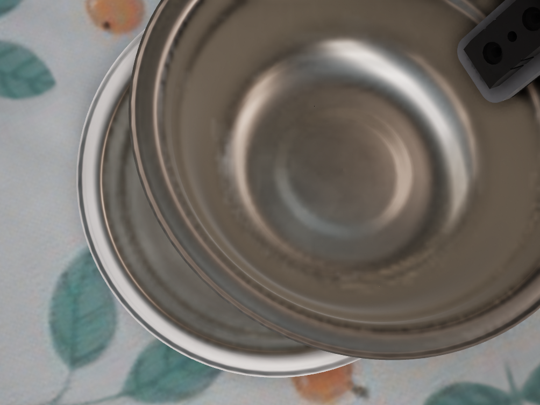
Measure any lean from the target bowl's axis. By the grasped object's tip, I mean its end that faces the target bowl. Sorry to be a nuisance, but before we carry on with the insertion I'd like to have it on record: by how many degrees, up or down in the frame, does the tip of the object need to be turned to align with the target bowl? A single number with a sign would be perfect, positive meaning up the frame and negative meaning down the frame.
+13°
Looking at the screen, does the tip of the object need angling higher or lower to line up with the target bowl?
Higher
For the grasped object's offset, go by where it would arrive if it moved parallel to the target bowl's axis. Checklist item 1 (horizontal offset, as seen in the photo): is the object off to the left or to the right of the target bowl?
Right
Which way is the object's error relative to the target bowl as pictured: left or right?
Right
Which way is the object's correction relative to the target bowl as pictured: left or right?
Left
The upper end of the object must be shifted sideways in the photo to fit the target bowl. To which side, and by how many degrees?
Left, 9°
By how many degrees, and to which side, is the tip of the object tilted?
9° to the left
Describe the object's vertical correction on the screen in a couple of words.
Move it up
